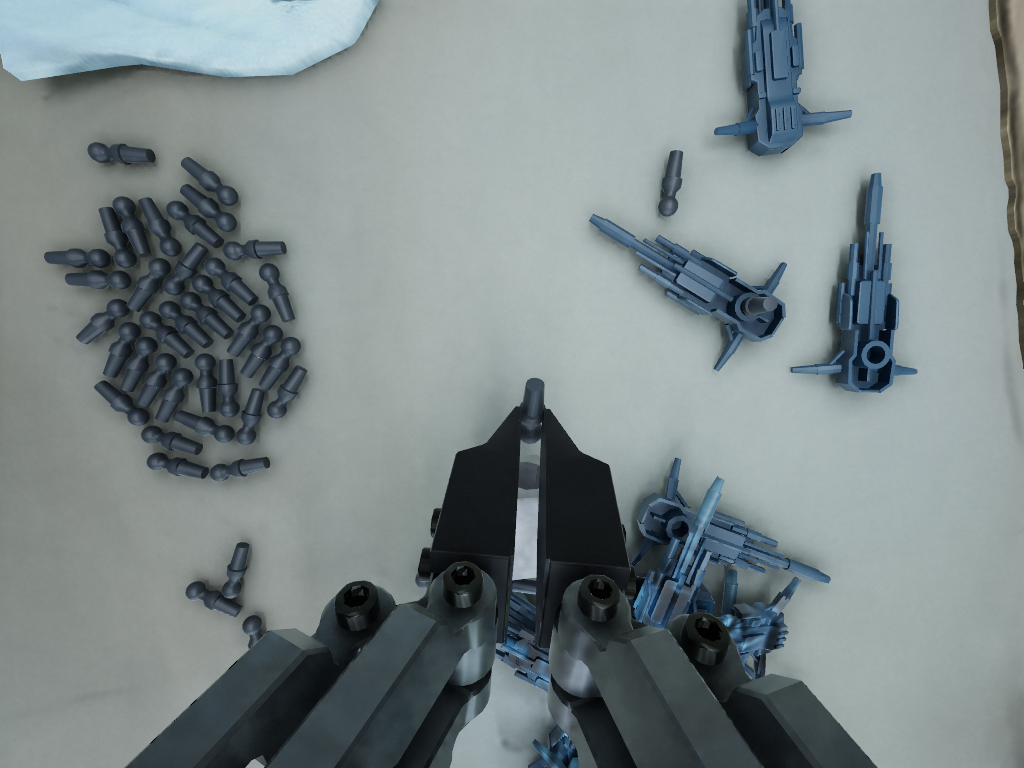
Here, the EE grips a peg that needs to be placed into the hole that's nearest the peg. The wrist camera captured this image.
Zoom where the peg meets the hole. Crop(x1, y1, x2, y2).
crop(420, 300, 650, 530)
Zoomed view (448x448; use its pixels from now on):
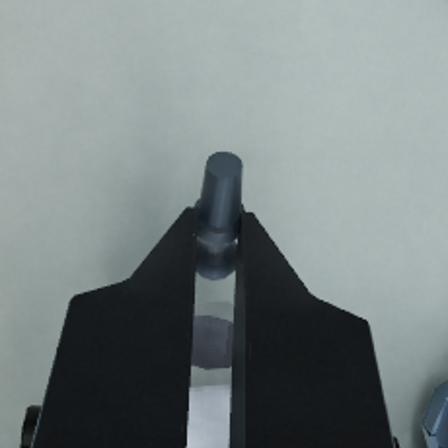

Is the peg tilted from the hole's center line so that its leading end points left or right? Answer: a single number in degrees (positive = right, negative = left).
0

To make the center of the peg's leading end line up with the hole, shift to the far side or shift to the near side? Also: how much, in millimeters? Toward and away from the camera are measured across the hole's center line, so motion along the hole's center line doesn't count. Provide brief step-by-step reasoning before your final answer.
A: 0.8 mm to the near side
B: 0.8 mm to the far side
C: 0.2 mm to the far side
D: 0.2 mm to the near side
Leading end at (213, 270), hole at (207, 341)
Gap along the axis ≈ 12.4 mm
Pushed straight in, it lands at (204, 337)
Its miss has a component of 3.2 px to the far side
Scale that way ≈ 4.11 px/mm
Offset = 3.2 / 4.11 = 0.8 mm
Final answer: A

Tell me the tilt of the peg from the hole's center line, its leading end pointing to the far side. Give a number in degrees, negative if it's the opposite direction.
20
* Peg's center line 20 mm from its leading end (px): (223, 180)
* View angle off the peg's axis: 36°
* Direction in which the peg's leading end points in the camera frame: [-0.04, 0.67, 0.74]
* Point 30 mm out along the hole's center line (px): (229, 167)
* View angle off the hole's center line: 52°
